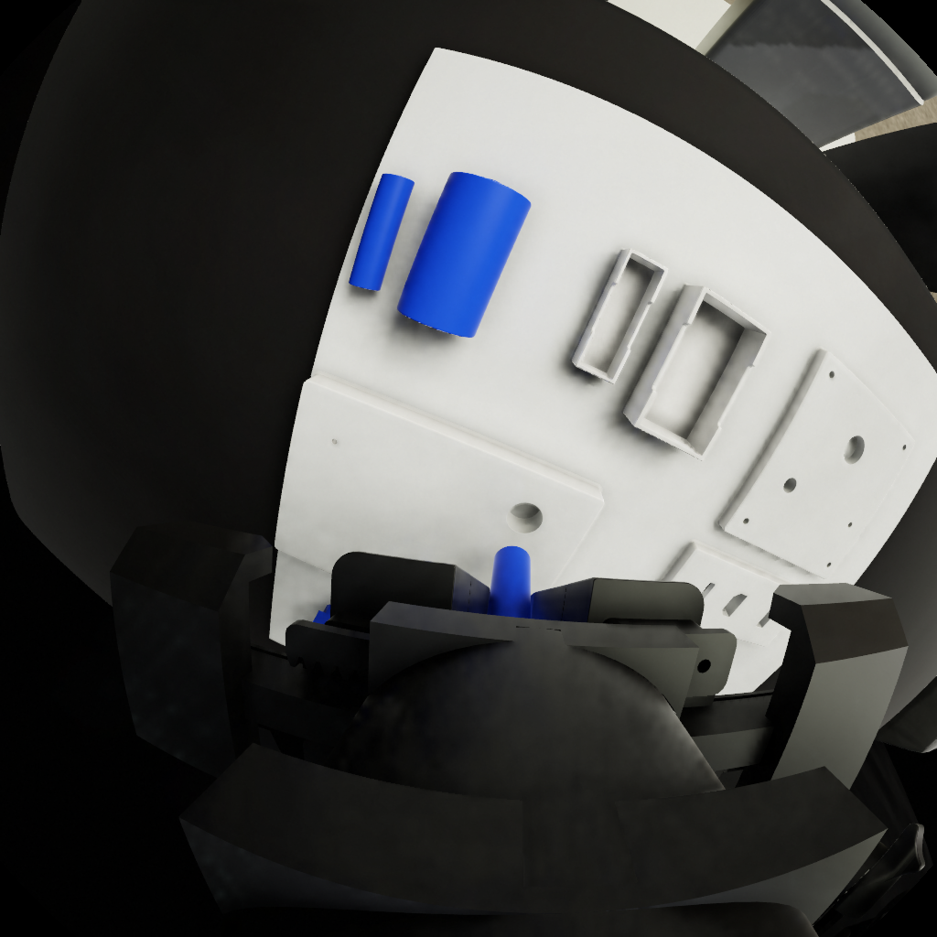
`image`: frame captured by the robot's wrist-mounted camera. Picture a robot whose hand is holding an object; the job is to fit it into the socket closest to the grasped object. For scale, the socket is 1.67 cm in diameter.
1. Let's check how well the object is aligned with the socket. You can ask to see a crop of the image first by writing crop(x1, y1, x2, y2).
crop(420, 470, 590, 640)
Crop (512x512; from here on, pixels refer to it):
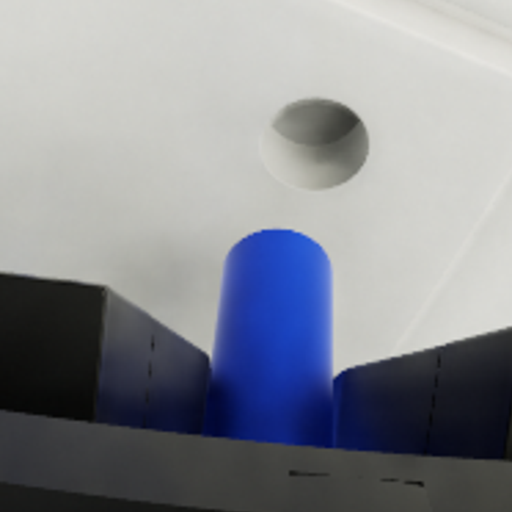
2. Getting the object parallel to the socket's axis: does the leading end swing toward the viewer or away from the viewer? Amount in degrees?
toward, 2.4 degrees
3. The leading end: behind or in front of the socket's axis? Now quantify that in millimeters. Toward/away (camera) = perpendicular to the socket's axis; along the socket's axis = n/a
behind, 8.2 mm
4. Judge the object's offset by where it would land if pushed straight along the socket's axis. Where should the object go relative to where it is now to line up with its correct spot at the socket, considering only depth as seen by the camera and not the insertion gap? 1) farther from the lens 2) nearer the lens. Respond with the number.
2
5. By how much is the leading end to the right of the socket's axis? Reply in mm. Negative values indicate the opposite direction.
-5.4
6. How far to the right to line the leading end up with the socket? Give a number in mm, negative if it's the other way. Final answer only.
5.4
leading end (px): (277, 272)
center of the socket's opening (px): (314, 145)
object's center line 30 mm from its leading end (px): (269, 408)
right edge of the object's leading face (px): (332, 273)
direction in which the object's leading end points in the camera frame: [0.12, -0.38, 0.92]
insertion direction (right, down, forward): [0.11, -0.42, 0.90]
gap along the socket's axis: 21.8 mm
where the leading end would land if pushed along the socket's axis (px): (280, 189)
